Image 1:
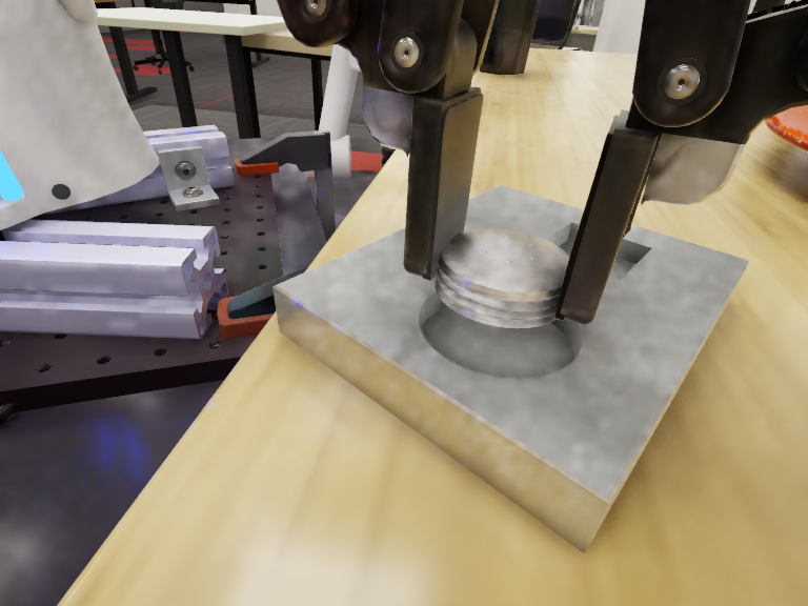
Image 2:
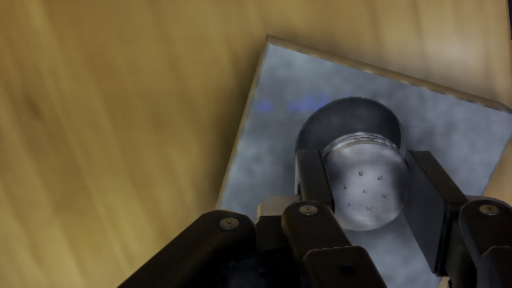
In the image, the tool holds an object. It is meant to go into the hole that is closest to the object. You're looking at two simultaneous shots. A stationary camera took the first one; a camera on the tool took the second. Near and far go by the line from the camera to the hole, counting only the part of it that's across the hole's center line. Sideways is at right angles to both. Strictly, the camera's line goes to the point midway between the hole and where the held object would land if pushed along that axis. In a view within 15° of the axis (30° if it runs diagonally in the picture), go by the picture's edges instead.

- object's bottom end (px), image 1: [500, 289]
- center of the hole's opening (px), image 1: [499, 322]
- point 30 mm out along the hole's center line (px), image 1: [523, 193]
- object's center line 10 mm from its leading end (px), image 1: [507, 250]
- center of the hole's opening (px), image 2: [350, 151]
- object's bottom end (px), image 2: [359, 176]
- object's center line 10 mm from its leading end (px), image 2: [365, 190]
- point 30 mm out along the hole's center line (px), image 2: [370, 191]
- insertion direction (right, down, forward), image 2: [-0.02, -0.35, 0.94]
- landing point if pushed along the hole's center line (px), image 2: [356, 171]
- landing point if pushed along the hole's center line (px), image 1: [497, 303]
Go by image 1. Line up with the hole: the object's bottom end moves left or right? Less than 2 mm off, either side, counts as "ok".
ok
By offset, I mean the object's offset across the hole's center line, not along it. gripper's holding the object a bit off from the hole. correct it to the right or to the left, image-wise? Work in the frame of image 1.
to the right
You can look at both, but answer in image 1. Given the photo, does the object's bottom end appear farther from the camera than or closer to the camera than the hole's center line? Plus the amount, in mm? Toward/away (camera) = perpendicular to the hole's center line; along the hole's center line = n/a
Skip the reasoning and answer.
7.6 mm farther
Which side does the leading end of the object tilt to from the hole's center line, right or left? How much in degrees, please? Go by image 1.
1° left
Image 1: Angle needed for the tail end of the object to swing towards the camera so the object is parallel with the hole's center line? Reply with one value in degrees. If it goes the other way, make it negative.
1
